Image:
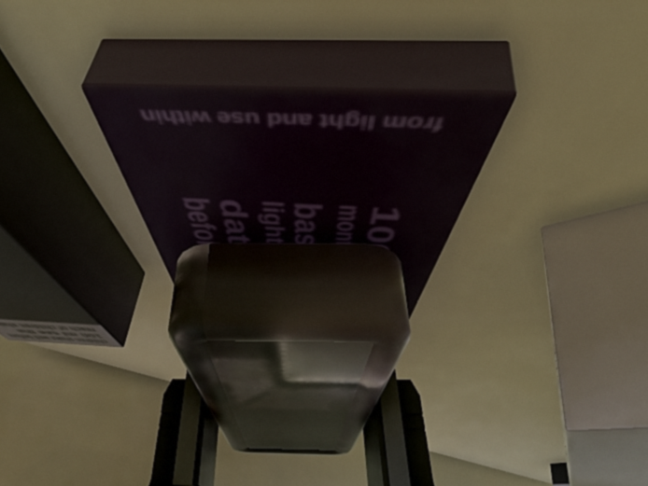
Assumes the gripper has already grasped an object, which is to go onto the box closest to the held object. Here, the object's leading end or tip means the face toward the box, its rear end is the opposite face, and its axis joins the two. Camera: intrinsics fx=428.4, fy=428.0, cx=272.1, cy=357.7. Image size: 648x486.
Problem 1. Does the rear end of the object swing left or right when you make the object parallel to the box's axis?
left

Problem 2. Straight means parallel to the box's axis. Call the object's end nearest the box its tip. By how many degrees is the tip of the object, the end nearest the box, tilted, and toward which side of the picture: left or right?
5° to the left

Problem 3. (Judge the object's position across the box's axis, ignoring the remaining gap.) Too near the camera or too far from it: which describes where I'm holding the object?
Too far from it.

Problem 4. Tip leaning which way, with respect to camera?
Away from the camera.

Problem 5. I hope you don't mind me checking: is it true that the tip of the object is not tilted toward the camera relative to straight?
Yes
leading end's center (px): (290, 350)
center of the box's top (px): (291, 323)
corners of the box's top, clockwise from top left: (66, 81), (523, 91), (369, 406), (223, 392)
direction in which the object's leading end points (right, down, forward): [0.03, -0.91, 0.42]
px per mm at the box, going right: 3.4
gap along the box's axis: 5.7 mm
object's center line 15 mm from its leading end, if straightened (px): (285, 397)
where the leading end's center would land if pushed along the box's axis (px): (292, 333)
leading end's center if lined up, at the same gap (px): (289, 341)
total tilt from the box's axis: 5°
